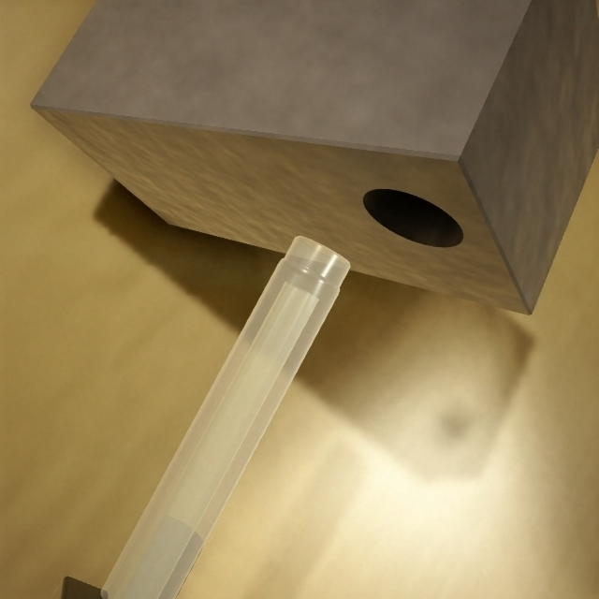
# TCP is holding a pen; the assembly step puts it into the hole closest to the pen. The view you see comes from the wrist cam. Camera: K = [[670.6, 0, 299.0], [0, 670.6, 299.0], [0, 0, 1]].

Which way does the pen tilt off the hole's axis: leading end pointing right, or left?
Right
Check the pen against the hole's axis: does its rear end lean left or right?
Left
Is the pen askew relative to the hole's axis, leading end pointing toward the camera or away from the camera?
Toward
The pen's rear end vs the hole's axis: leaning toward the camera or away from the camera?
Away
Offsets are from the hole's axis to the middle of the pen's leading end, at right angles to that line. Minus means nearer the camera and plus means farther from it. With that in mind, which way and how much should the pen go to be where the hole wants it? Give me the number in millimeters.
-2 mm
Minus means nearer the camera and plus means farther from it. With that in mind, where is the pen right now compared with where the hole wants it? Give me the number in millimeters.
+2 mm
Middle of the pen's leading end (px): (324, 249)
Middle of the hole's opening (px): (412, 219)
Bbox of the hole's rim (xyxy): [363, 188, 463, 247]
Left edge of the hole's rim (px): (363, 196)
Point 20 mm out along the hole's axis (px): (357, 336)
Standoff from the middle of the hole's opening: 10 mm
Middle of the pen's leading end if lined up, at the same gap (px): (386, 273)
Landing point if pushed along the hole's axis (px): (349, 197)
